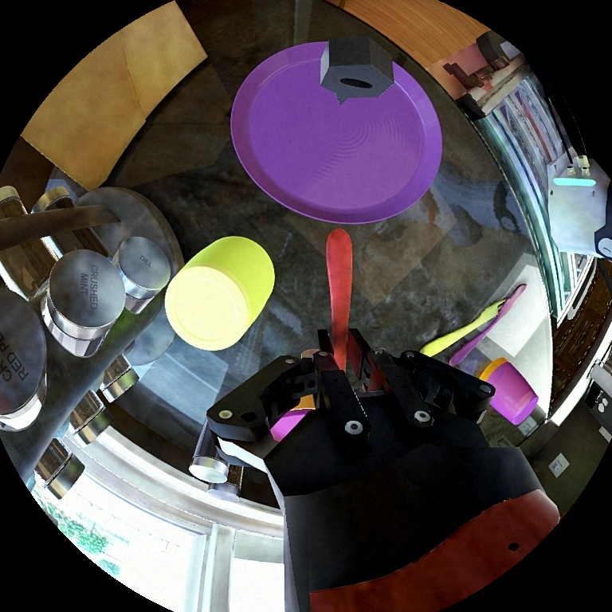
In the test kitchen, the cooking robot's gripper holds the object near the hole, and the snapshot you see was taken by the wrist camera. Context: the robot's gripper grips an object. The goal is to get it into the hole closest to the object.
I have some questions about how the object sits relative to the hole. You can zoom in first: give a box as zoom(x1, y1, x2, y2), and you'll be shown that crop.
zoom(200, 20, 550, 370)
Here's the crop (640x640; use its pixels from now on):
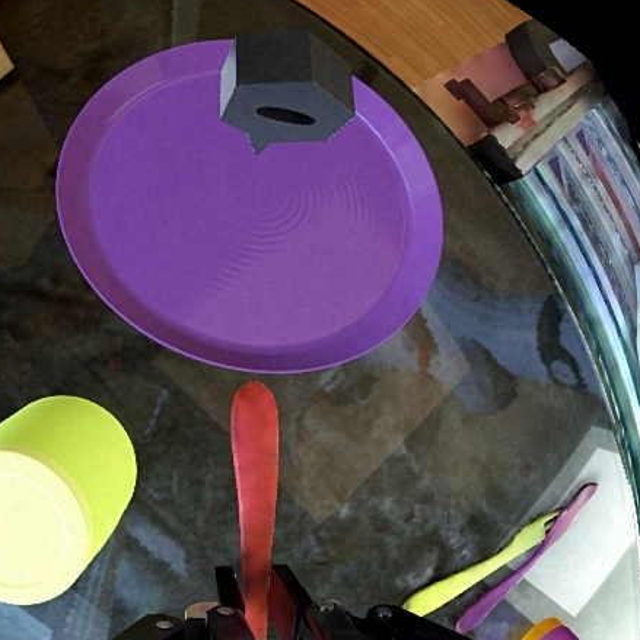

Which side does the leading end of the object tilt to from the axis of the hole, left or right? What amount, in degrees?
Left, 4 degrees

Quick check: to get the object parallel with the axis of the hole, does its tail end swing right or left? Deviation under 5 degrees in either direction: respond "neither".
neither

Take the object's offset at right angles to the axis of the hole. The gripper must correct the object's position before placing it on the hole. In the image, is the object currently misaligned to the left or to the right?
To the left

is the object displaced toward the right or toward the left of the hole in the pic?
toward the left

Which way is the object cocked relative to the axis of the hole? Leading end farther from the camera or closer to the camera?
Farther

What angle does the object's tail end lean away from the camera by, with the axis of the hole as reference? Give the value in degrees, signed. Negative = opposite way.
-10

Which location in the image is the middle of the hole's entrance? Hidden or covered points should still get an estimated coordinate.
(286, 115)

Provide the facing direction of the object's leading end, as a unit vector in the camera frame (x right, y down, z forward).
[0.00, -0.98, -0.19]

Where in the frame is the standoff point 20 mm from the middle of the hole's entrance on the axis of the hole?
(286, 152)

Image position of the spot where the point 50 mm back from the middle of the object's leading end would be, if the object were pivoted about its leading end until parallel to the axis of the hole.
(246, 504)

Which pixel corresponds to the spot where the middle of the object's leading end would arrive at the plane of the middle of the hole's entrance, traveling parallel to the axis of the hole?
(261, 114)
